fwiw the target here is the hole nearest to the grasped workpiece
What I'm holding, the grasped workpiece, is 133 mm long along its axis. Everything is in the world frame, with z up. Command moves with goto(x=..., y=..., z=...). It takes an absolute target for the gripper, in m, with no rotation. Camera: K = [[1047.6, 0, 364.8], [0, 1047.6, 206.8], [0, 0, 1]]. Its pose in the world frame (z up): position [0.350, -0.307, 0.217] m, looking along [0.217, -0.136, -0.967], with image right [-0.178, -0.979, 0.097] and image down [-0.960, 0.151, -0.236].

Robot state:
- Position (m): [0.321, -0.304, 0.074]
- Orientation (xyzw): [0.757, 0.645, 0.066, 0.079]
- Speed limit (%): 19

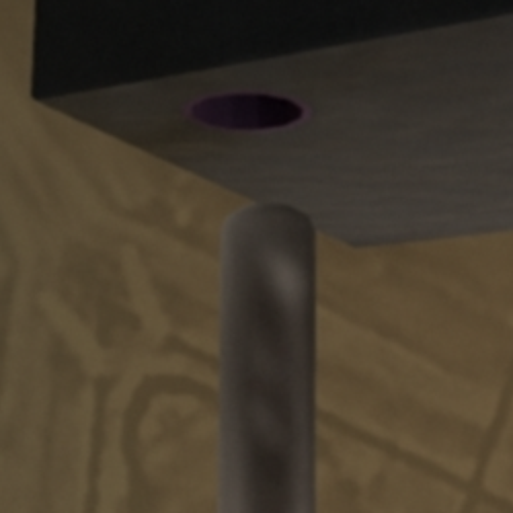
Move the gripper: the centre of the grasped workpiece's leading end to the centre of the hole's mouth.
goto(x=0.332, y=-0.303, z=0.077)
